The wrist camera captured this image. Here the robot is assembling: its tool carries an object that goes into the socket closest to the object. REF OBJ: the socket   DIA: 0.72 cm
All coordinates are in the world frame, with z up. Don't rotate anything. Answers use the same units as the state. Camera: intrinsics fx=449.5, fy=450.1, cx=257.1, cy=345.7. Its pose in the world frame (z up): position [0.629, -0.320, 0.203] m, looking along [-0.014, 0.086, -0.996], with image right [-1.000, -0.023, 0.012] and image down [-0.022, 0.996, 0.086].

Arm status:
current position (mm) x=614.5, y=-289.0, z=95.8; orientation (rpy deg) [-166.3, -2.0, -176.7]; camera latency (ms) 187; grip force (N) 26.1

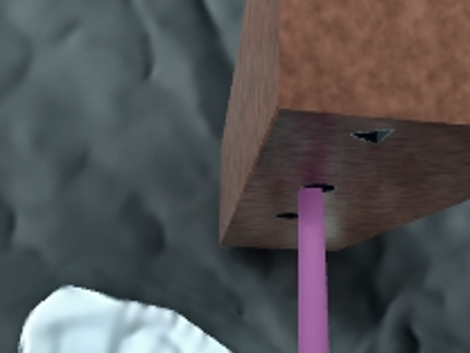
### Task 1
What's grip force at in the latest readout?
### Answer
26.1 N
